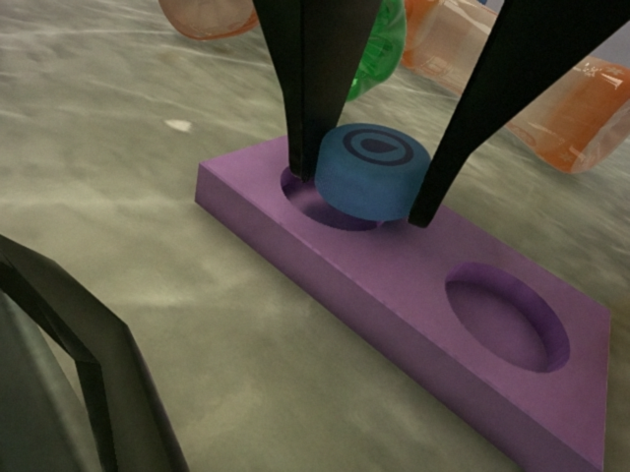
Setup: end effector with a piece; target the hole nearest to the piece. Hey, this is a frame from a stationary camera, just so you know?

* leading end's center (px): (367, 186)
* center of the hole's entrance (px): (335, 192)
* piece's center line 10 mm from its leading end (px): (374, 158)
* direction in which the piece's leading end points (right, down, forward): [-0.13, 0.73, 0.67]
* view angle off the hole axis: 58°
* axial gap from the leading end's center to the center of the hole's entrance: 4.1 mm
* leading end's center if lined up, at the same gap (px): (339, 181)
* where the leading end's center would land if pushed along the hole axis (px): (362, 196)
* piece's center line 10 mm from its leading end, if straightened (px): (380, 159)
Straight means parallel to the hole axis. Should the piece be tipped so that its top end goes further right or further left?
right
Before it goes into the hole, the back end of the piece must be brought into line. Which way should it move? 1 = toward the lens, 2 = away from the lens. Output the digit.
2
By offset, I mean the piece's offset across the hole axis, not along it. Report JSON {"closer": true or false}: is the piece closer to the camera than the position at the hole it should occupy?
{"closer": false}
